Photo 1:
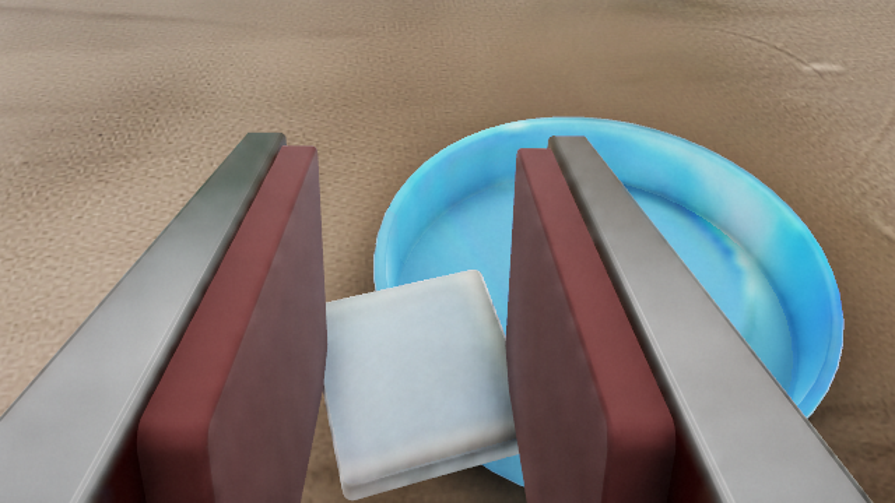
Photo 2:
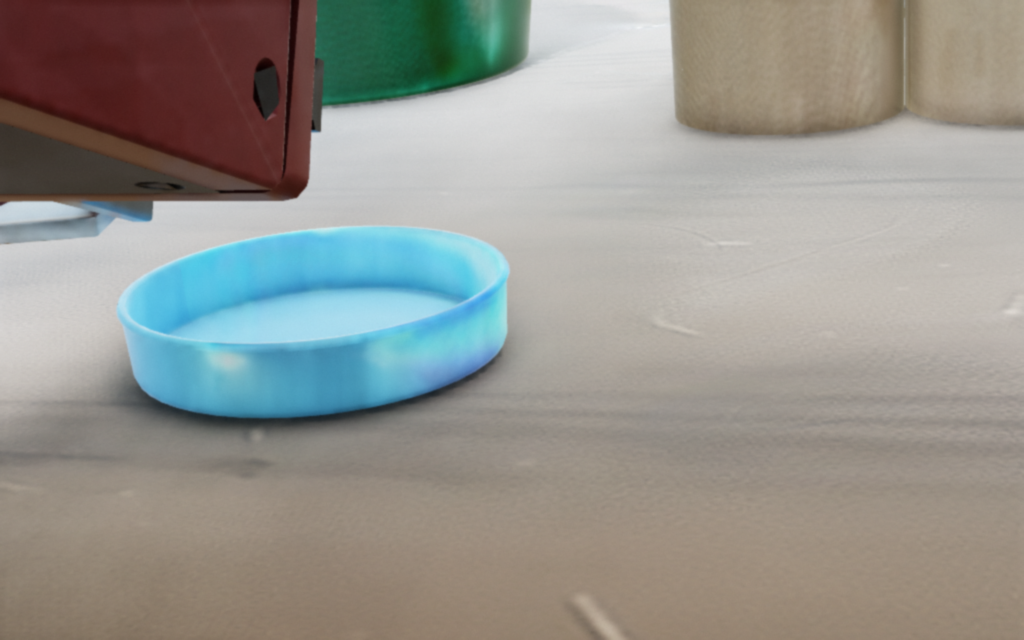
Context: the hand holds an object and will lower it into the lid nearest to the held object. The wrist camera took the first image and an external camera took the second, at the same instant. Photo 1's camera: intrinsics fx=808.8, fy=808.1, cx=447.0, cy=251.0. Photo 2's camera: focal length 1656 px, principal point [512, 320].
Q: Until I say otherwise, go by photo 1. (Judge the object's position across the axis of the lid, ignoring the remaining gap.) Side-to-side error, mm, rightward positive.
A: -20 mm
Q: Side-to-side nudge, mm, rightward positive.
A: 20 mm
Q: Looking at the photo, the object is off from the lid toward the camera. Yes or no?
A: Yes
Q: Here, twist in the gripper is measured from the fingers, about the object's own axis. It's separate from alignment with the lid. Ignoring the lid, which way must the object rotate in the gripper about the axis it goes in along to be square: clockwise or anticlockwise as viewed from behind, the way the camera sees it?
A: clockwise
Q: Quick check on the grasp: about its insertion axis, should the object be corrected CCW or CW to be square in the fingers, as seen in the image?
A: CW
